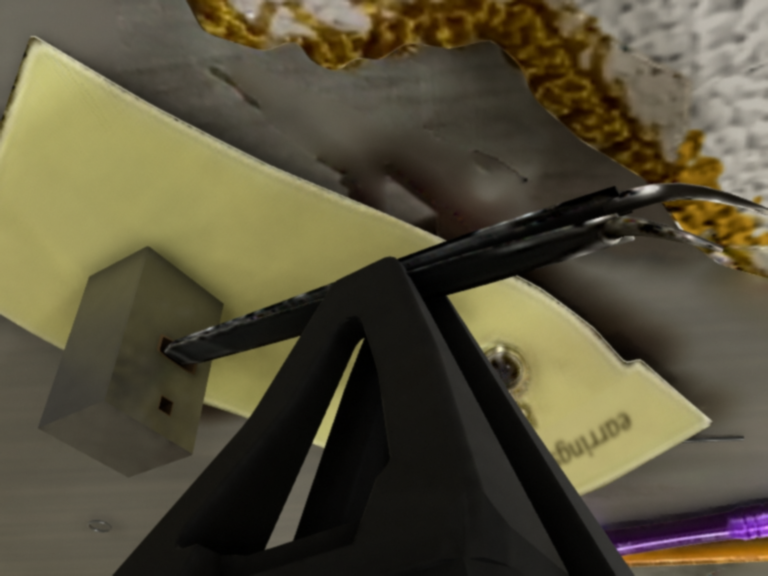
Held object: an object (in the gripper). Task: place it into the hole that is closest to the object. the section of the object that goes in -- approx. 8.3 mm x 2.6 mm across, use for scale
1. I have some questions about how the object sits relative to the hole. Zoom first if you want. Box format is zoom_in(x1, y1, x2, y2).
zoom_in(60, 250, 260, 450)
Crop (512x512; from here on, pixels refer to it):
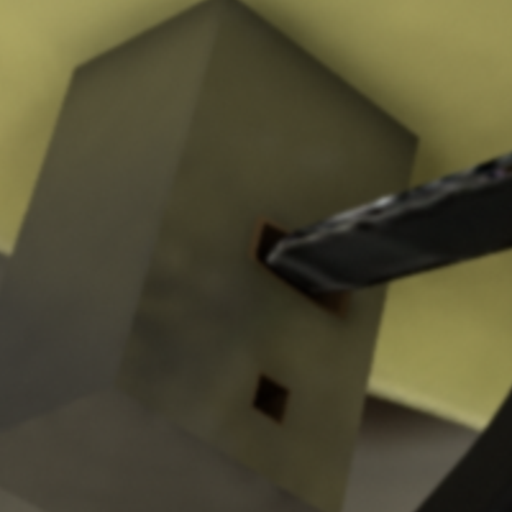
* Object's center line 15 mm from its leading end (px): (413, 233)
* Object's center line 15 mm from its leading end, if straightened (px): (418, 216)
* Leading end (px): (294, 270)

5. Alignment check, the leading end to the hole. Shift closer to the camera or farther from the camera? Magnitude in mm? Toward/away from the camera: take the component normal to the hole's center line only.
4.5 mm farther

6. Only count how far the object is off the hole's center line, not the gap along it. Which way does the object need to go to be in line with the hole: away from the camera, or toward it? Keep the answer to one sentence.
It needs to go away from the camera.
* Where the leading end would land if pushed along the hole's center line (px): (269, 281)
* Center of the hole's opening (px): (302, 268)

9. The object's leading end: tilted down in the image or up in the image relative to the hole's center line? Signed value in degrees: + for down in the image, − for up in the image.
-4

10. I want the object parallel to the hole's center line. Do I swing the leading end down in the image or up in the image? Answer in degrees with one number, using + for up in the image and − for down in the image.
-4
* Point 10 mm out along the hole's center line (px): (381, 233)
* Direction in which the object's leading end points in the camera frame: [-0.80, 0.25, 0.55]

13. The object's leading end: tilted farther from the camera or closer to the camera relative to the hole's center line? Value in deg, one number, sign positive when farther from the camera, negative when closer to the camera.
5

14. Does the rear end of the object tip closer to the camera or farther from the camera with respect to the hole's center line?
Closer
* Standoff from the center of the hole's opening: 3.1 mm
